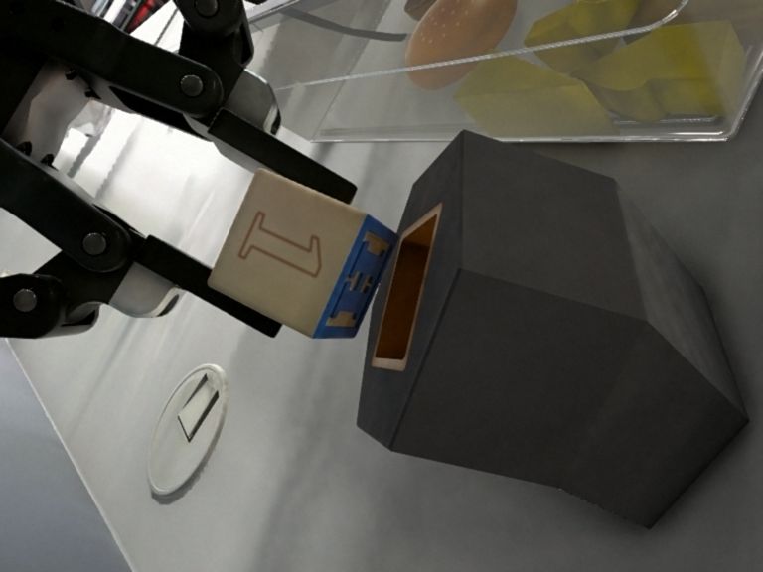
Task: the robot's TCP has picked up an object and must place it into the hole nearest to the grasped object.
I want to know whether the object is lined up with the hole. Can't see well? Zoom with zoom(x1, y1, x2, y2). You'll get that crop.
zoom(170, 190, 480, 500)
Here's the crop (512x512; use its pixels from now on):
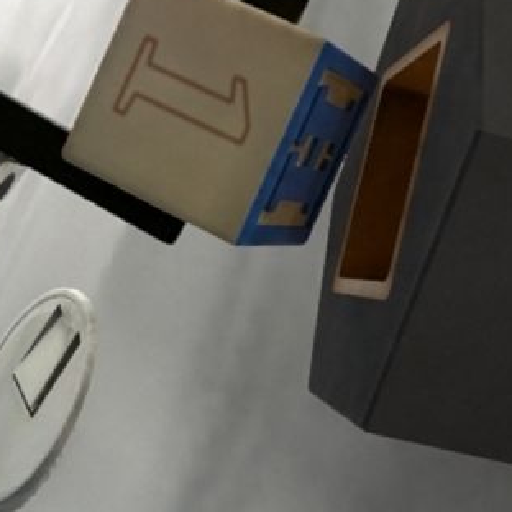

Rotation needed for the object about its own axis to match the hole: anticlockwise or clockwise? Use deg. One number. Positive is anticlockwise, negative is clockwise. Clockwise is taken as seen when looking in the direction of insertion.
10

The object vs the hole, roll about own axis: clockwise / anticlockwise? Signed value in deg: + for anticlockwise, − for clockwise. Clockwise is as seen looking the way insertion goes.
-10

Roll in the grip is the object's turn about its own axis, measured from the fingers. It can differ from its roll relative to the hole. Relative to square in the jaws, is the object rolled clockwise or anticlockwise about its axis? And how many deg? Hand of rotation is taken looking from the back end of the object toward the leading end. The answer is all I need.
7 deg clockwise

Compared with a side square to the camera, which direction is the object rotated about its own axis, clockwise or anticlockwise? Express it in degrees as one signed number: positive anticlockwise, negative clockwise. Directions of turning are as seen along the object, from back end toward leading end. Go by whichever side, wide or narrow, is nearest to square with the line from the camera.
-2

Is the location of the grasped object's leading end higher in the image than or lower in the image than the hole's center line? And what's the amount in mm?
0.5 mm lower

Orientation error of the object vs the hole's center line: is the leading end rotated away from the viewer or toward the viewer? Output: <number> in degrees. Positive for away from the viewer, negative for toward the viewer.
-26

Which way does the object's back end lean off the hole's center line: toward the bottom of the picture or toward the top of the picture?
up

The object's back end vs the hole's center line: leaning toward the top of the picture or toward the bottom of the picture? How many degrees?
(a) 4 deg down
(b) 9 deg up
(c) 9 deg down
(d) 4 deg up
b
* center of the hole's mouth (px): (385, 169)
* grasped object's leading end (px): (316, 154)
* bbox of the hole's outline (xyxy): [337, 35, 443, 281]
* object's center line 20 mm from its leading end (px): (203, 102)
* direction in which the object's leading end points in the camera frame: [0.87, 0.40, -0.28]
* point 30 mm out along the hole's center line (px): (188, 116)
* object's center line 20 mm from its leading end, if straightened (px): (183, 118)
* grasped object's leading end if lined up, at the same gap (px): (317, 151)
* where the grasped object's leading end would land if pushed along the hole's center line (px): (384, 172)
